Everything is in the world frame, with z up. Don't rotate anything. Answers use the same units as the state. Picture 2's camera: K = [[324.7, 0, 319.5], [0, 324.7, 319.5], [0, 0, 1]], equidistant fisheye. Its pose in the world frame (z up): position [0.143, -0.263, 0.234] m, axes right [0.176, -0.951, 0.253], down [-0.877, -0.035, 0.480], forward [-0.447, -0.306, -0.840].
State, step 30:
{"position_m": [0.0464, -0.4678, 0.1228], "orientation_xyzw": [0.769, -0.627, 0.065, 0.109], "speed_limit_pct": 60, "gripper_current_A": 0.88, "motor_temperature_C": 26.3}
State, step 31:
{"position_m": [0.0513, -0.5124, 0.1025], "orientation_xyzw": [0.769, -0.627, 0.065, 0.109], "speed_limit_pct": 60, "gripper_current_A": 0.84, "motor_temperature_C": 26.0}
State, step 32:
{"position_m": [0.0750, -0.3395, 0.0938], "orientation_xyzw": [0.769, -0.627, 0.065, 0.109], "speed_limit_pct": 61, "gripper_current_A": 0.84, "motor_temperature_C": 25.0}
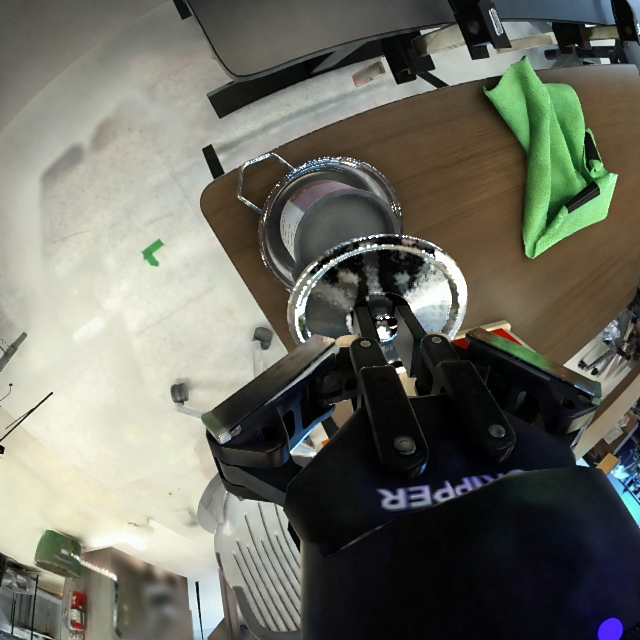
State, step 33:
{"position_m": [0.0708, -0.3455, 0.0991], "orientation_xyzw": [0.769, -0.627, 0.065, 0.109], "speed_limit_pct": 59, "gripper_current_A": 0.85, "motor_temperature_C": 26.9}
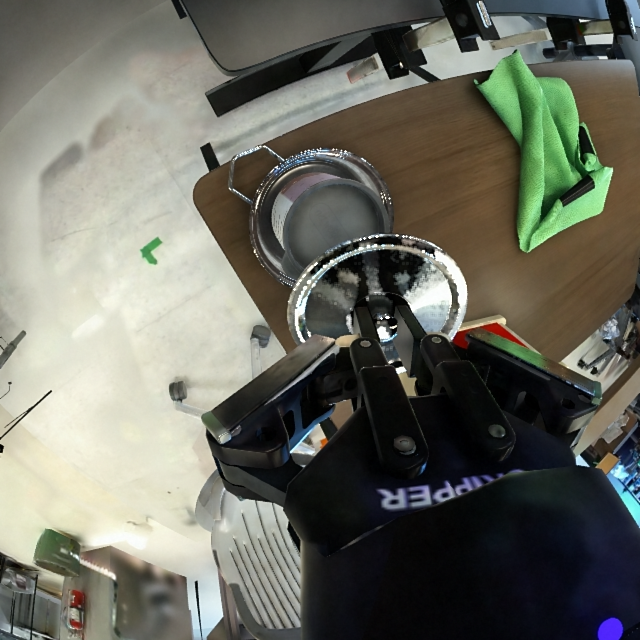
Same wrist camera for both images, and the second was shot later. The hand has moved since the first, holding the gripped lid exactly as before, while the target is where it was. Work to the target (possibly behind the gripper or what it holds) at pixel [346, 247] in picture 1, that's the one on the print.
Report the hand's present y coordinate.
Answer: -0.3455 m
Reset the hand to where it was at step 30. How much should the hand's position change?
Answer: [-0.0244, -0.1223, 0.0237]
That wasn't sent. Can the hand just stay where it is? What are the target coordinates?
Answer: [0.0708, -0.3455, 0.0991]
